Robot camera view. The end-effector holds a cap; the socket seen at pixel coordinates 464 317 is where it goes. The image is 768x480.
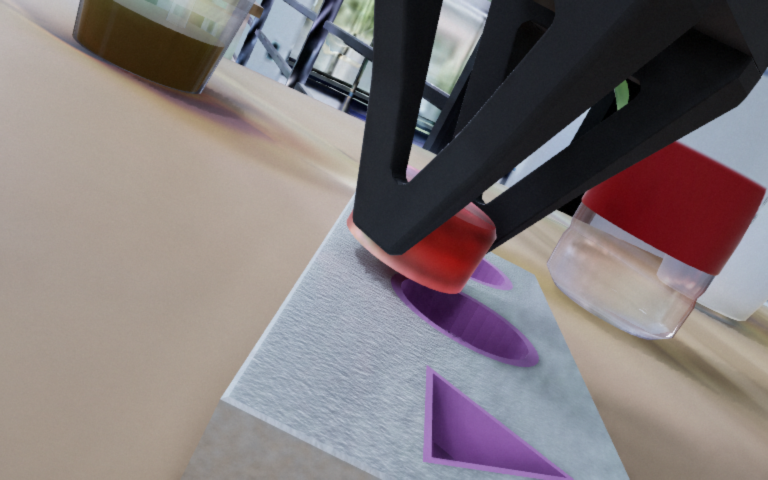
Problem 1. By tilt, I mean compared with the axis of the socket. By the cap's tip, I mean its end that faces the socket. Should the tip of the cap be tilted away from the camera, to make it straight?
No

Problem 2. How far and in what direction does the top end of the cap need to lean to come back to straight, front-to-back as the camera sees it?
2° away from the camera

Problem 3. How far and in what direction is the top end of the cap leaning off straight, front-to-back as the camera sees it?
2° toward the camera

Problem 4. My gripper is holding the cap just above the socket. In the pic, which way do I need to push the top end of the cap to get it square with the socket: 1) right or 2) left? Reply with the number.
2

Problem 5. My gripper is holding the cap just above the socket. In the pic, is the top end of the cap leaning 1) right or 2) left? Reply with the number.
1

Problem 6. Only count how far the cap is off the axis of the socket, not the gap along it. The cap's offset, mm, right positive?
-20 mm

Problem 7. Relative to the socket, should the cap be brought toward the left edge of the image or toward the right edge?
It should be brought toward the right edge.

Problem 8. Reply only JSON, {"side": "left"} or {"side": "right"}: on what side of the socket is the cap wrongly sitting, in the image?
{"side": "left"}

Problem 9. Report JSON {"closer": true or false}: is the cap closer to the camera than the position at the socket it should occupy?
{"closer": false}
